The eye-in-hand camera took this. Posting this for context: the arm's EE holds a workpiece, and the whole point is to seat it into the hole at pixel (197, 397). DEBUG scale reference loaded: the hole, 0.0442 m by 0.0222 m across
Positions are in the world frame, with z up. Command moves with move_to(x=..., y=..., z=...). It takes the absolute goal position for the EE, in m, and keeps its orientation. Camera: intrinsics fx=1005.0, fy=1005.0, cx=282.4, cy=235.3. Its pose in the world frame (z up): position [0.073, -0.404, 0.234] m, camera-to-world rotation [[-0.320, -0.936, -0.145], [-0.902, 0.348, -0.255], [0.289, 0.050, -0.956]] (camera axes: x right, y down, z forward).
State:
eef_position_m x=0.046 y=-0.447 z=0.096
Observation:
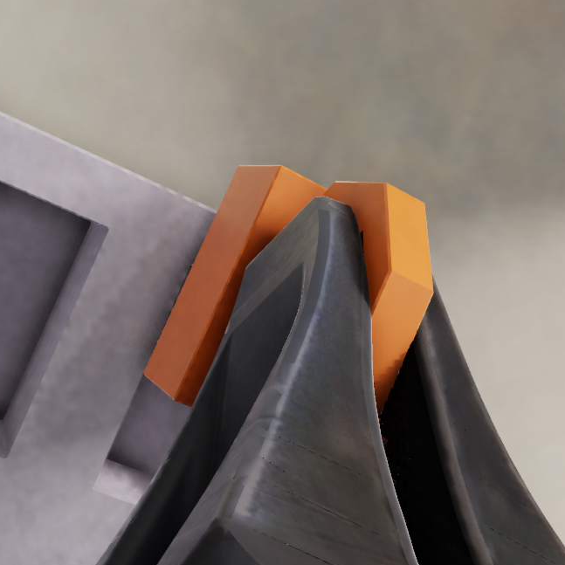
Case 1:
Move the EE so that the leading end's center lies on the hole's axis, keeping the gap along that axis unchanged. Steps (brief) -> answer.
Now at x=0.046 y=-0.447 z=0.096
Move by x=-0.018 y=0.012 z=0.000
x: 0.046 - 0.018 = 0.028
y: -0.447 + 0.012 = -0.435
z: 0.096 + 0.000 = 0.096
Final answer: move_to(x=0.028, y=-0.435, z=0.096)
